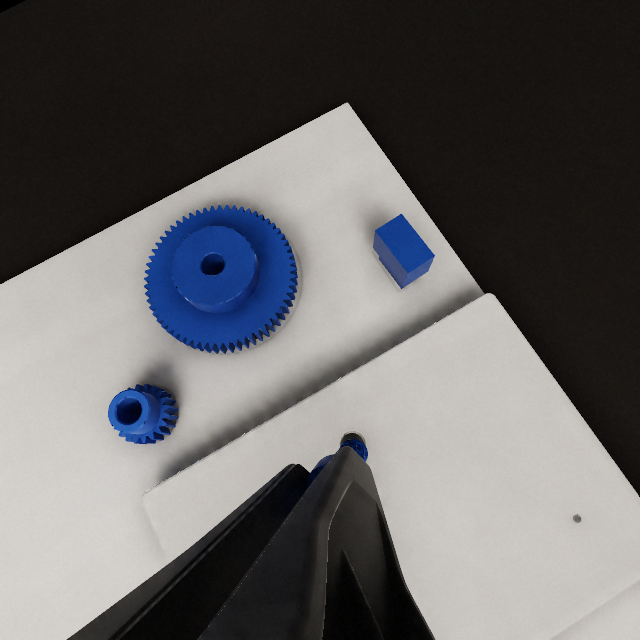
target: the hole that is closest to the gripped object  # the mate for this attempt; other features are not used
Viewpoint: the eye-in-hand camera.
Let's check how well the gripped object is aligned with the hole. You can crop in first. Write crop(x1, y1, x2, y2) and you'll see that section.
crop(280, 410, 380, 510)
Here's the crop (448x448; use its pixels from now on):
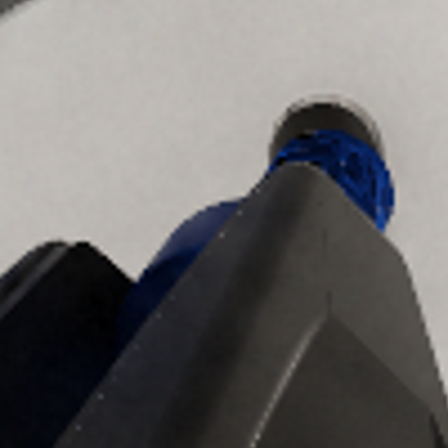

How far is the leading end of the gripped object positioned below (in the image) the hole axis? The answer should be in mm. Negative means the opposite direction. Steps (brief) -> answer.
Bottom at [331, 190], hole at [325, 151]
Gap along the axis ≈ 35.9 mm
Pushed straight in, it lands at [325, 195]
Its miss has a component of 43.5 px toward the bottom of the picture
Scale that way ≈ 13.01 px/mm
Offset = 43.5 / 13.01 = 3.3 mm
So: +3.3

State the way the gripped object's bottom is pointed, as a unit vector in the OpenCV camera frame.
[0.25, -0.07, 0.96]
